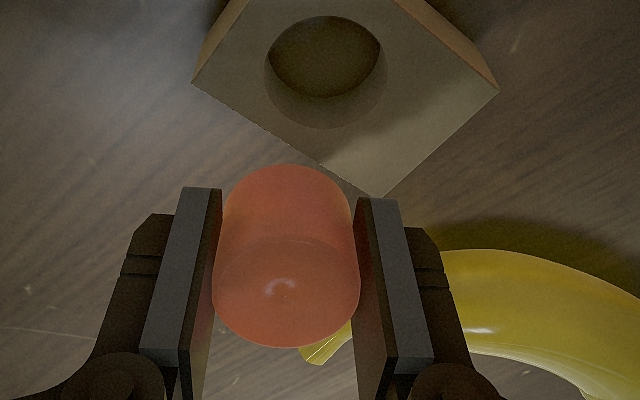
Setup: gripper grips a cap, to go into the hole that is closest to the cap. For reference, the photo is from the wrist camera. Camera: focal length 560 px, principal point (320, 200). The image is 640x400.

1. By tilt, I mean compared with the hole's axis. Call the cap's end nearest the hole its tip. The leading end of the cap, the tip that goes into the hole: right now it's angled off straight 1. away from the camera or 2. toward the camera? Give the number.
1
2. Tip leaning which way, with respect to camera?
Away from the camera.
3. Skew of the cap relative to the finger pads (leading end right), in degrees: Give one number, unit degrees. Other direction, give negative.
0
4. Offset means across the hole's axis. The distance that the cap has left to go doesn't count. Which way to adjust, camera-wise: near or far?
Near.
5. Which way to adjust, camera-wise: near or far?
Near.
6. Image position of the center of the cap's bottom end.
(287, 220)
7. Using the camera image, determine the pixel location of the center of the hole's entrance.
(325, 76)
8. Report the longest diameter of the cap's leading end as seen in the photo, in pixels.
127
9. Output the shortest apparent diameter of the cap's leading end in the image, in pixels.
107
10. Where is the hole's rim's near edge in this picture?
(326, 15)
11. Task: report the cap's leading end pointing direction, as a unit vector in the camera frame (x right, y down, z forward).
[-0.04, -0.50, 0.86]
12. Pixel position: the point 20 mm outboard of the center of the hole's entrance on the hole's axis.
(329, 123)
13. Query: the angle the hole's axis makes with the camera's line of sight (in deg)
28
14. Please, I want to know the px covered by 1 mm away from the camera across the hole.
4.0
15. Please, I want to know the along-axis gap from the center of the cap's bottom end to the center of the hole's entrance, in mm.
26.0
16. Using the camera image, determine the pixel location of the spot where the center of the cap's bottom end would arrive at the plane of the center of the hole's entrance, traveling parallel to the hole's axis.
(289, 150)
